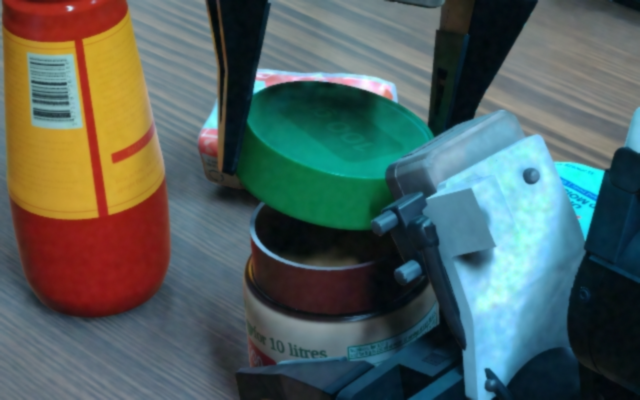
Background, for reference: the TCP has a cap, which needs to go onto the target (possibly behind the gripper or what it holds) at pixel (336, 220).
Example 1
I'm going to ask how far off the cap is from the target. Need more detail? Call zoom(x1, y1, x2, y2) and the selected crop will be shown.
zoom(150, 0, 520, 370)
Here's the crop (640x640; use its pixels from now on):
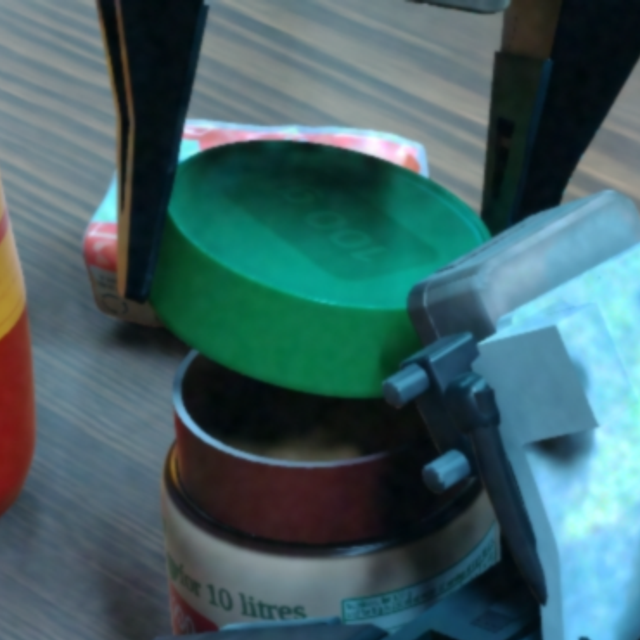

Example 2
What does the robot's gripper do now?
Tilt the cap's rear end 15° left, pivoting on its leading end. Move the cap 1.4 mm right and 11.5 mm toward the camera. Then push it straight on.

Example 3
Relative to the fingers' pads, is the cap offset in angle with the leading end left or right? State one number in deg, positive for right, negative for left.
0
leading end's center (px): [310, 307]
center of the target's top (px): [322, 381]
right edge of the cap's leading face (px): [477, 335]
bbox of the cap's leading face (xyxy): [143, 222, 477, 398]
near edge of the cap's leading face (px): [317, 395]
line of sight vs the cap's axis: 62°
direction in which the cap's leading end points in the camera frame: [-0.20, 0.85, 0.49]
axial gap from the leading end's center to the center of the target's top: 10.0 mm
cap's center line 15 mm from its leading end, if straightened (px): [306, 242]
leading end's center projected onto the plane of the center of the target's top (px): [313, 350]
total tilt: 15°
